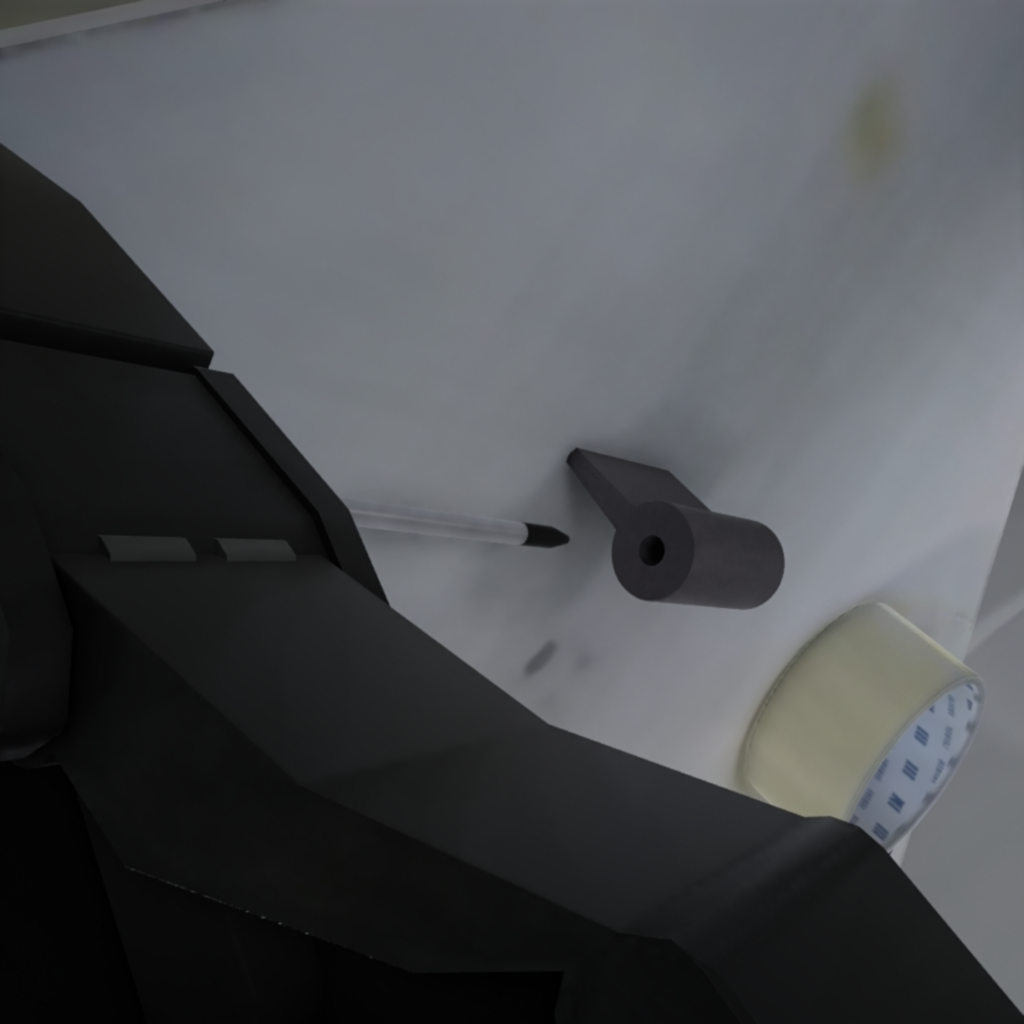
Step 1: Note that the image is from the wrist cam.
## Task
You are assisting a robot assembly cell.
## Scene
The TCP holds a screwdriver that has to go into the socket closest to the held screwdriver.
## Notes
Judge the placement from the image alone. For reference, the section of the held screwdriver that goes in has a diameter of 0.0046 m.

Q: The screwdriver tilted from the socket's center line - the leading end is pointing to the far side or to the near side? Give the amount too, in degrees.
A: far side, 1°
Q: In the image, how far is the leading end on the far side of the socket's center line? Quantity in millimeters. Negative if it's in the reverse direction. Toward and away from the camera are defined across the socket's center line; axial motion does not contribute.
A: 6.0
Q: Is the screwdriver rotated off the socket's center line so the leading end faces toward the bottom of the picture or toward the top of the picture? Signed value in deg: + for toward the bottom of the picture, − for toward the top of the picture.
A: -1
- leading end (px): [567, 539]
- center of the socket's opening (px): [651, 550]
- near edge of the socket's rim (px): [664, 552]
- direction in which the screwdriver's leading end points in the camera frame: [0.65, 0.10, 0.75]
